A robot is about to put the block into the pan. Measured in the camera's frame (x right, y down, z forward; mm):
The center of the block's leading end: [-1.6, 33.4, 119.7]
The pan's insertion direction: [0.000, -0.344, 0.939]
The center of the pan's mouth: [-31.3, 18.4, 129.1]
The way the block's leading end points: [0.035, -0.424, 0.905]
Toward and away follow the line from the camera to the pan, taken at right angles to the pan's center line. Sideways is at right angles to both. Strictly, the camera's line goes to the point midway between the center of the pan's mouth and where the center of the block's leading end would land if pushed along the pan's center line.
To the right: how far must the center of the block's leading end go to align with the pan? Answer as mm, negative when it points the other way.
-31.4
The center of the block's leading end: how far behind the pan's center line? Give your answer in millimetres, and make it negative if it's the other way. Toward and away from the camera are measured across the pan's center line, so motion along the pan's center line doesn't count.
3.4
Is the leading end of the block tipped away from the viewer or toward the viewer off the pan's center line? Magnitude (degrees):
Toward, 5°
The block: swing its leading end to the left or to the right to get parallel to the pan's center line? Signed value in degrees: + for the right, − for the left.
-1
